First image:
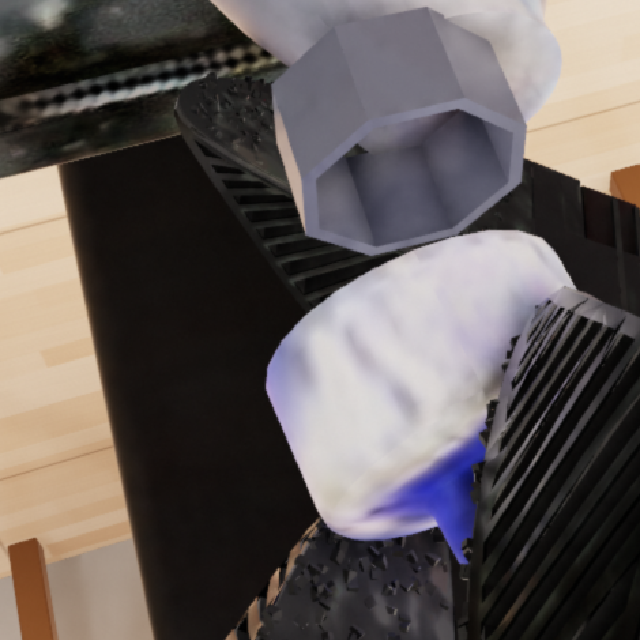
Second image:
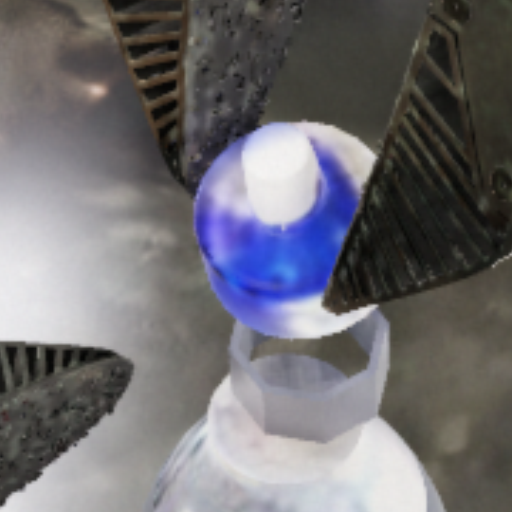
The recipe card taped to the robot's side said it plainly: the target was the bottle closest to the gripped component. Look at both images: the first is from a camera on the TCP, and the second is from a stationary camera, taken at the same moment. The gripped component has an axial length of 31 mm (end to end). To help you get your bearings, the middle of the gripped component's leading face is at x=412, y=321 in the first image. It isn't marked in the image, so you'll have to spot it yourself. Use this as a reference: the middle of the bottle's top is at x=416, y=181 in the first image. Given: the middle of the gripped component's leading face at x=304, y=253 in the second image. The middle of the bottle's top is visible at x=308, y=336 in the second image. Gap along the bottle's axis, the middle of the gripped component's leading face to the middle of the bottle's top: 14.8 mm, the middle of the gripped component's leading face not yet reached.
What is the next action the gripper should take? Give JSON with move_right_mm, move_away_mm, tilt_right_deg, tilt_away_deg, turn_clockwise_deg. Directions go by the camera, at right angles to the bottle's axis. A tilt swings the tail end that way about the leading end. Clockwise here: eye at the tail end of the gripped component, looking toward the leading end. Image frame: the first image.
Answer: {"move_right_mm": 5.0, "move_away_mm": -0.2, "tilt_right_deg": -6, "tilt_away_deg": -6, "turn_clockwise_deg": 0}
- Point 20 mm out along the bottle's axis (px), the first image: x=478, y=348
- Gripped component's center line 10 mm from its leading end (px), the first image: x=456, y=412
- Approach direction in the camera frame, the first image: [-0.32, -0.76, 0.56]
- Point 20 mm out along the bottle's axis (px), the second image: x=305, y=260
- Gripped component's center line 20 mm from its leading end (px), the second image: x=286, y=187
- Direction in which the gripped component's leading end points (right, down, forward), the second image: [0.11, 0.47, 0.88]
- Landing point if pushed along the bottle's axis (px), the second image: x=307, y=309
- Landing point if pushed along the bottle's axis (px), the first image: x=369, y=199
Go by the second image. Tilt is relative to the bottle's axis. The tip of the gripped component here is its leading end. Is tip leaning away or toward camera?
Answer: away
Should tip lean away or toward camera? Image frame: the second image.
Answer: toward
